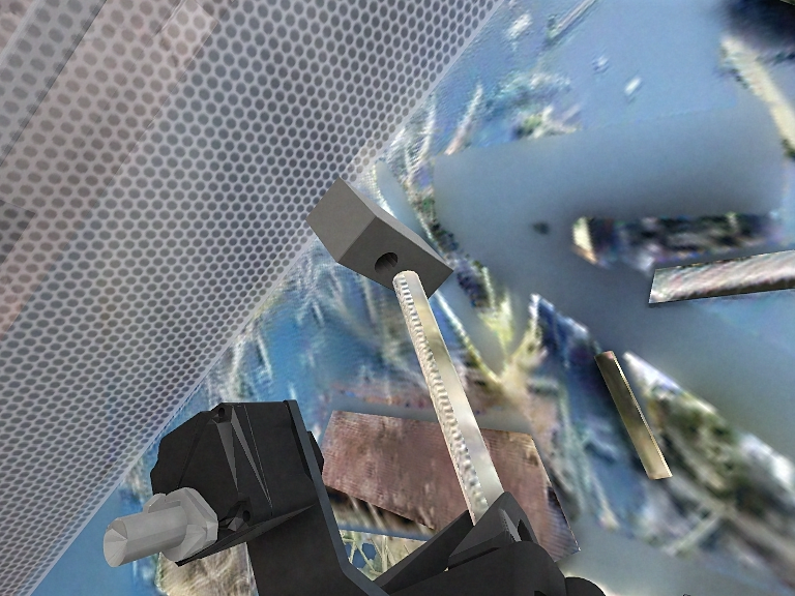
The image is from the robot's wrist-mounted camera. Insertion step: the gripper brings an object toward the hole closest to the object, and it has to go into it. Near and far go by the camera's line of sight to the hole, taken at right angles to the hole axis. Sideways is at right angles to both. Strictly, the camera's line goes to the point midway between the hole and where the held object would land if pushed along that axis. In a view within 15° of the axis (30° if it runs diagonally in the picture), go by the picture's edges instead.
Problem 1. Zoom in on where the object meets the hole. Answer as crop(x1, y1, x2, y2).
crop(340, 190, 500, 350)
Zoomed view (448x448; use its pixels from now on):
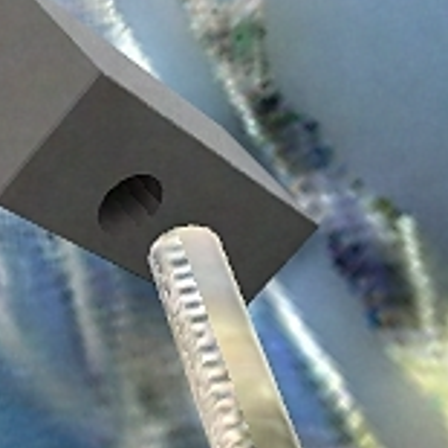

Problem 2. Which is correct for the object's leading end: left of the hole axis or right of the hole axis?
right

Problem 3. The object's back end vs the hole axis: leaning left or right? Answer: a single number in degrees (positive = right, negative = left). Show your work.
Leading end at (184, 251)
50 mm back along its center line: (242, 413)
If it were straight, that would be at (304, 391)
The difference has a component of 60.7 px left
At about 4.63 px/mm, that's 60.7 / 4.63 = 13.1 mm
Its back end leans asin(13.1 / 50) = 15° that way, so its leading end points right
=> -15

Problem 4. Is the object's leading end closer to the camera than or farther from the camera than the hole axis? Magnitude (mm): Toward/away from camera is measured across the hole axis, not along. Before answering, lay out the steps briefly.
Leading end at (184, 251), hole at (130, 205)
Gap along the axis ≈ 23.5 mm
Pushed straight in, it lands at (136, 195)
Its miss has a component of 3.2 px closer to the camera
Scale that way ≈ 2.56 px/mm
Offset = 3.2 / 2.56 = 1.2 mm
=> closer, 1.2 mm

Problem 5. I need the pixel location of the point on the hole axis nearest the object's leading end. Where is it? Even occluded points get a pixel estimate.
(178, 261)
